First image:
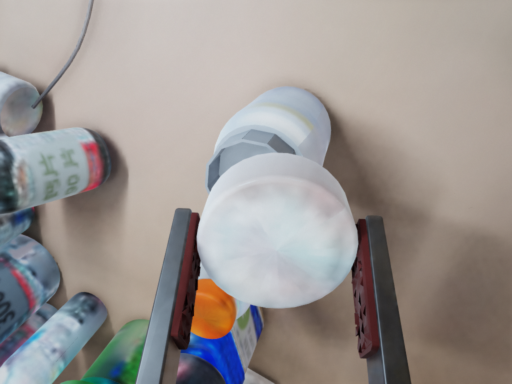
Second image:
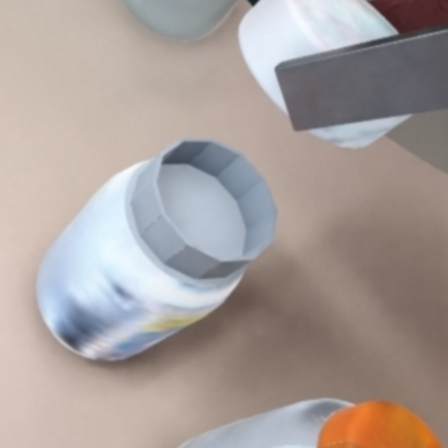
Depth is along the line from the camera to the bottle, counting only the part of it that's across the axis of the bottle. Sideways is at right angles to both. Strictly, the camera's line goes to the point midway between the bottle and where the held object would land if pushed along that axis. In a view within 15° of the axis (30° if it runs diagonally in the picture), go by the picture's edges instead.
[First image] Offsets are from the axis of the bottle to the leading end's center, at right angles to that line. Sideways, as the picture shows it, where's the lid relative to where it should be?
Too far right
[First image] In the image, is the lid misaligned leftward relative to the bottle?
No
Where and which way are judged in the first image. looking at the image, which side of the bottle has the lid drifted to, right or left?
right
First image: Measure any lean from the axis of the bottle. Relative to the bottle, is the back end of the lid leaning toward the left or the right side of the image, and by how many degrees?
Toward the right side, 12 degrees
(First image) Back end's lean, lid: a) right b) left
a
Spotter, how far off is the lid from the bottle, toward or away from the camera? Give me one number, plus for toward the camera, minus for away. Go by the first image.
+16.4 mm
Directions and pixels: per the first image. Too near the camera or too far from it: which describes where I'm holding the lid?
Too near the camera.
